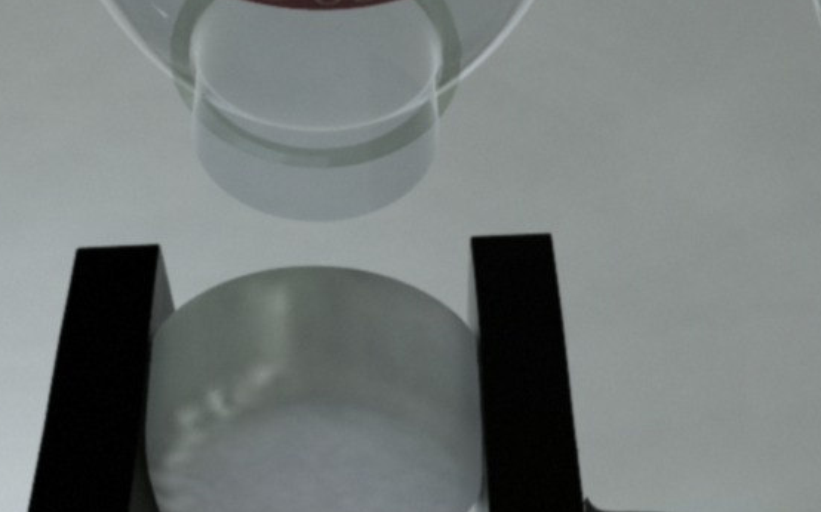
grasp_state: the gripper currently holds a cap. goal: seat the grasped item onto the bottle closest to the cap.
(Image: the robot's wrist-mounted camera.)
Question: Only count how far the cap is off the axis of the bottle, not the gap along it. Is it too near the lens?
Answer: No
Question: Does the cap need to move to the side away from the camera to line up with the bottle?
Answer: No
